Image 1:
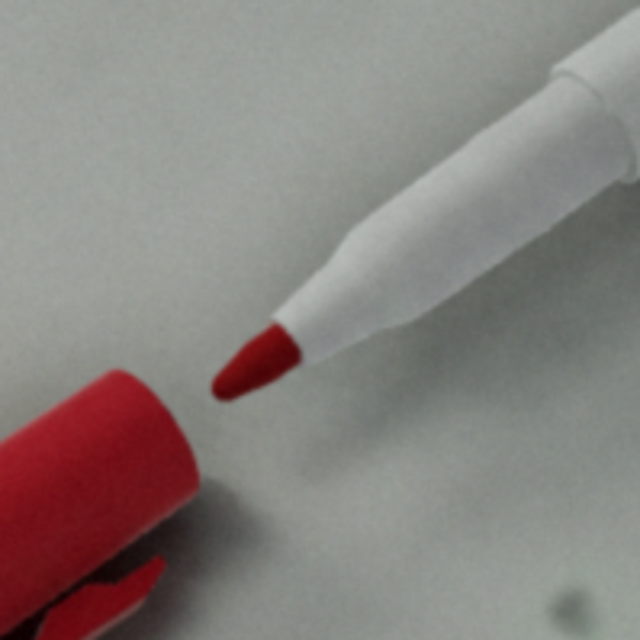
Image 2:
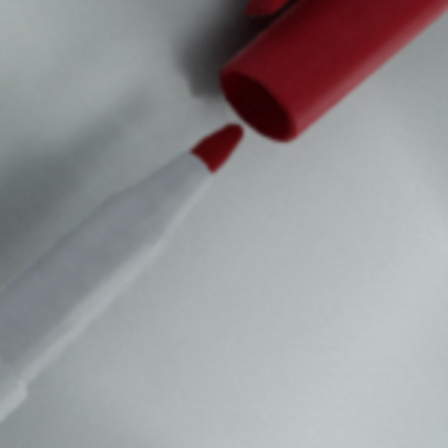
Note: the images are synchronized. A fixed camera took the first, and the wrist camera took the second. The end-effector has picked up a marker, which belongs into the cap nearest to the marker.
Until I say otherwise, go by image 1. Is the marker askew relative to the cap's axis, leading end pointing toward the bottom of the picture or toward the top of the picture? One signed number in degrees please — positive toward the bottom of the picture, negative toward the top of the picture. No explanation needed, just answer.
1
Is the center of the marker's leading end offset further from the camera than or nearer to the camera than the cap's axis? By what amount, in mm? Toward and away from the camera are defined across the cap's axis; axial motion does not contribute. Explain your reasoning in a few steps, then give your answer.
Image 1: leading end at (213, 395), cap at (154, 431)
Image 2: leading end at (240, 126), cap at (255, 105)
Let g be the gap along the axis, d the offset away from image 1's camera, and s the offset downward in image 1
s ≈ 0.3 mm
In image 1 it looks 4.9 mm out along the axis: 0.95 g - 0.32 d = 4.9
In image 2 it looks 2.6 mm out along the axis: 0.9 g + 0.41 d - 0.13 s = 2.6
Solving: g = 4.2 mm, d = -2.8 mm
So: 2.8 mm nearer
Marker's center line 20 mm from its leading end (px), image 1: (430, 240)
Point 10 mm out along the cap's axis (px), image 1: (263, 356)
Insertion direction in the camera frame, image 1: [-0.79, 0.55, -0.27]
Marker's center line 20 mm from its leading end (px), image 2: (104, 251)
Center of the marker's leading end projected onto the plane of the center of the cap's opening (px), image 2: (268, 102)
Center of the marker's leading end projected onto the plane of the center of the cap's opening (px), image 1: (167, 427)
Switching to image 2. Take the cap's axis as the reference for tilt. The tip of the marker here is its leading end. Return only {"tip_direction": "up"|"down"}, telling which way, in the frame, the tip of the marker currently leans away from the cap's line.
{"tip_direction": "up"}
